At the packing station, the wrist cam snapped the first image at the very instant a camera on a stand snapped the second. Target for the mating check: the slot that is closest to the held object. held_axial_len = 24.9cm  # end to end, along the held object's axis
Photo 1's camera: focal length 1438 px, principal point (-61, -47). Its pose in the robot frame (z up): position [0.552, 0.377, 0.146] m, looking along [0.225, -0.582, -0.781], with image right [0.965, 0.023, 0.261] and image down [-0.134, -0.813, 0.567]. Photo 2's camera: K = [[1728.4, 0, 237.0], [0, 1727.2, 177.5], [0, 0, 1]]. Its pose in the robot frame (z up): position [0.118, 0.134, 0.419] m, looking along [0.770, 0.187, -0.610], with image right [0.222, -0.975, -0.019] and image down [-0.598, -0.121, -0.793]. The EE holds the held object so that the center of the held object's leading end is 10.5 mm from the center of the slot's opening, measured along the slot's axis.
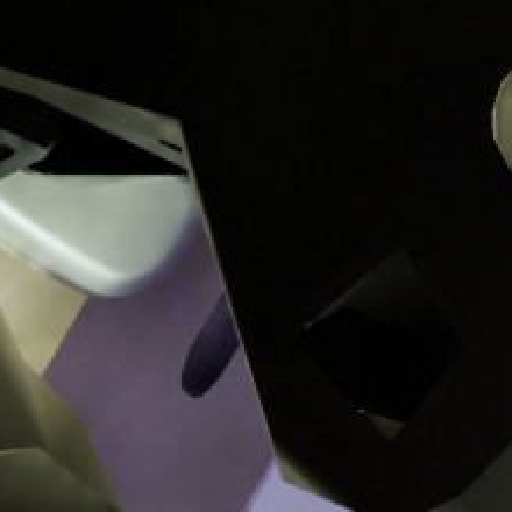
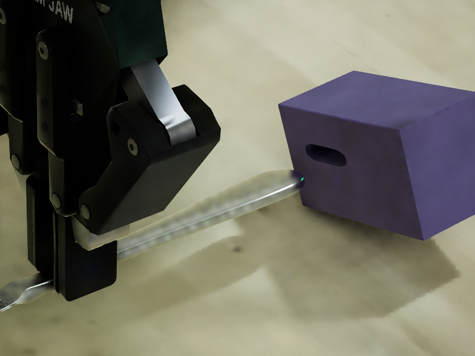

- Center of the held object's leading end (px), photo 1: (186, 237)
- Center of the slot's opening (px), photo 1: (234, 312)
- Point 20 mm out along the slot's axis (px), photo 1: (141, 266)
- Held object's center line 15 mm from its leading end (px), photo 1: (116, 202)
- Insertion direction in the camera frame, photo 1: [0.71, 0.43, 0.55]
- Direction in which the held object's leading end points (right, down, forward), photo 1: [0.70, 0.41, 0.58]
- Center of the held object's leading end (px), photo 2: (297, 174)
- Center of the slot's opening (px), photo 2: (325, 155)
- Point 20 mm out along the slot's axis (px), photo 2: (283, 175)
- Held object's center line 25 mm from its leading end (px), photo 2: (243, 197)
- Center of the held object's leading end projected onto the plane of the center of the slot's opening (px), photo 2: (319, 164)
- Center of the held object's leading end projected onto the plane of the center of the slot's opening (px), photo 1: (233, 261)
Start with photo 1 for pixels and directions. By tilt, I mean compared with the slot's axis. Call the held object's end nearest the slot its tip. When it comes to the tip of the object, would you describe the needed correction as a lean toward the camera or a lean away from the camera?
Toward
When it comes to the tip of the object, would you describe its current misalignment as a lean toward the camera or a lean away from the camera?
Away
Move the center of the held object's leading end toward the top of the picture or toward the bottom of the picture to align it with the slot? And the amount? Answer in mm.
6.1 mm down
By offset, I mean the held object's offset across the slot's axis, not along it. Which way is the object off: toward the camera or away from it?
Away from the camera, 3.9 mm.
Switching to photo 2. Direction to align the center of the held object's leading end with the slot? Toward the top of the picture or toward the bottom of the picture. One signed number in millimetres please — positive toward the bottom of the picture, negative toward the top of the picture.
-2.1
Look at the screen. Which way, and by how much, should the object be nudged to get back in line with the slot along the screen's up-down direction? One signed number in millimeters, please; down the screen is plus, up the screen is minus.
-2.1 mm
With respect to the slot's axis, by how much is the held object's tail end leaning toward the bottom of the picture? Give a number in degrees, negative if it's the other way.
-2
